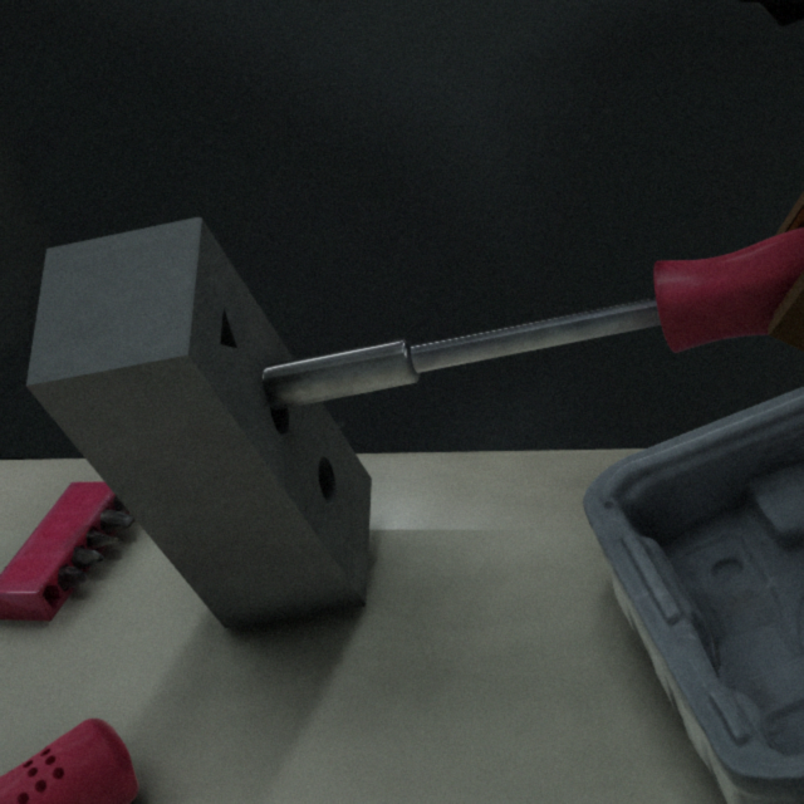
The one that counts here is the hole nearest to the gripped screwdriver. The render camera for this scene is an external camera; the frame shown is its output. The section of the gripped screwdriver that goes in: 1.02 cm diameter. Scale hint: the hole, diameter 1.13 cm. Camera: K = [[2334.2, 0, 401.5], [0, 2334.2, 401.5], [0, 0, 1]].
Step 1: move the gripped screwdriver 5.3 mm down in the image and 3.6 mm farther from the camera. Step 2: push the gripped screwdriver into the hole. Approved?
Yes. It's already straight, so go ahead.
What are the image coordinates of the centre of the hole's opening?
(279, 410)
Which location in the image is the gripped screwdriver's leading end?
(270, 387)
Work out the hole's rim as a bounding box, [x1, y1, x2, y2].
[269, 385, 289, 435]
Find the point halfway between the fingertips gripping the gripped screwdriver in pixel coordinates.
(798, 300)
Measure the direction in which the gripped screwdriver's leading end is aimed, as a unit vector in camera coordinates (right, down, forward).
[-0.94, 0.18, 0.28]
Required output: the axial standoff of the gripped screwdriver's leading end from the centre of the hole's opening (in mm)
0.2
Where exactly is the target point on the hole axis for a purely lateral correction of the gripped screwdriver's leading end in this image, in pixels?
(280, 410)
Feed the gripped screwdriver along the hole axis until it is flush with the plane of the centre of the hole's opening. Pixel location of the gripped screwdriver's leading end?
(269, 387)
